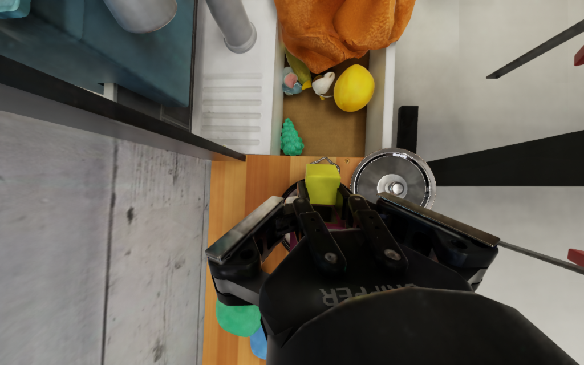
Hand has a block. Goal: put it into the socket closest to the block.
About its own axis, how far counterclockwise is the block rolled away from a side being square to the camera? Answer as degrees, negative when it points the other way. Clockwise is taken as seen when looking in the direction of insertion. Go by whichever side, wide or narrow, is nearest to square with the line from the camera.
7
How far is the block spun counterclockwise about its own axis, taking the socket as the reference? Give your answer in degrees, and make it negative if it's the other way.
3
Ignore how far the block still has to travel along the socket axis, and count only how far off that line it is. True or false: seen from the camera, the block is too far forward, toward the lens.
False
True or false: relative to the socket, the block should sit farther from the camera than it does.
False
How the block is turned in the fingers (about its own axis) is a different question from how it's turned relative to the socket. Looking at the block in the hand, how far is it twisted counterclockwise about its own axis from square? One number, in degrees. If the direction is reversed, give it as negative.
-6
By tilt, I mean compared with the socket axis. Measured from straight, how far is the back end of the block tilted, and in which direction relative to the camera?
10°, toward the camera
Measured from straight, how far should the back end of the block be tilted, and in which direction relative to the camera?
10°, away from the camera
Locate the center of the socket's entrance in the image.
x=316, y=212
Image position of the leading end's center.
x=319, y=196
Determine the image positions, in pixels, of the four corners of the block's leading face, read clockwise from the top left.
x=304, y=188, x=332, y=190, x=336, y=206, x=304, y=204
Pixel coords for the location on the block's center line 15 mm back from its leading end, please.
x=320, y=183
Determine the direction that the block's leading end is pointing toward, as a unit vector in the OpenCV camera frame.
[-0.02, 0.89, 0.45]
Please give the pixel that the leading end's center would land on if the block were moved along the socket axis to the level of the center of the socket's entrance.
x=318, y=209
